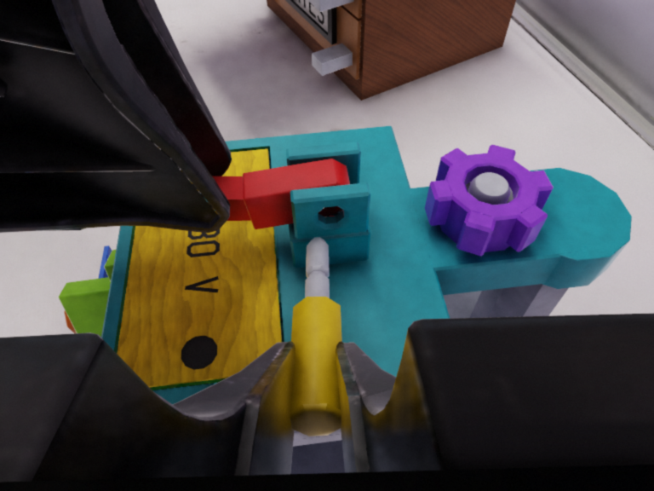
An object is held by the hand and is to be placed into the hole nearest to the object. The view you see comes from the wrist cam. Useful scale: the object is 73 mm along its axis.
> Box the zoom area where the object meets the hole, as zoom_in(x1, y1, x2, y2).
zoom_in(250, 210, 390, 350)
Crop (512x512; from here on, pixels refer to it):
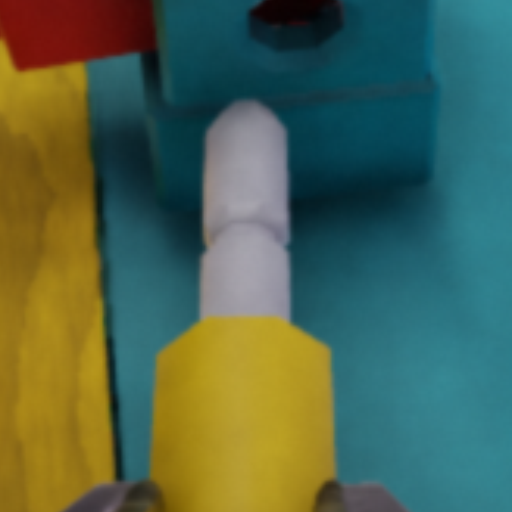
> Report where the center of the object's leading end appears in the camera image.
(246, 117)
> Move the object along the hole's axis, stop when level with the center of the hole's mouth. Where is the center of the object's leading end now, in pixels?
(243, 89)
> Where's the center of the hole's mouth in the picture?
(298, 29)
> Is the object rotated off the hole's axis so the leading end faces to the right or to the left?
right
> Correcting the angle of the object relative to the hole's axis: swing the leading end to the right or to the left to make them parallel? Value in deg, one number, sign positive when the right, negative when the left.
-4
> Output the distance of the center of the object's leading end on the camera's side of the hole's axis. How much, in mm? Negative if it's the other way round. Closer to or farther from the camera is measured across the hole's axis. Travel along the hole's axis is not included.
-9
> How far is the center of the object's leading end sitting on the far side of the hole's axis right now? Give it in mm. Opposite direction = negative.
9
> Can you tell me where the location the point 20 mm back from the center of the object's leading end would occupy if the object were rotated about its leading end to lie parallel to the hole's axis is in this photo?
(266, 283)
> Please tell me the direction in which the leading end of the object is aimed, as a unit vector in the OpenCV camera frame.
[-0.01, -0.66, 0.75]
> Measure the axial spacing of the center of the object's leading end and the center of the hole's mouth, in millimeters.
4
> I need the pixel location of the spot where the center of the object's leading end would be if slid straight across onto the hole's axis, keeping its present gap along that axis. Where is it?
(302, 58)
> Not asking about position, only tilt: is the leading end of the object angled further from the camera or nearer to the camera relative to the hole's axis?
further
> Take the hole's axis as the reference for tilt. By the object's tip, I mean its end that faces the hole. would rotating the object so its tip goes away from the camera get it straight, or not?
no
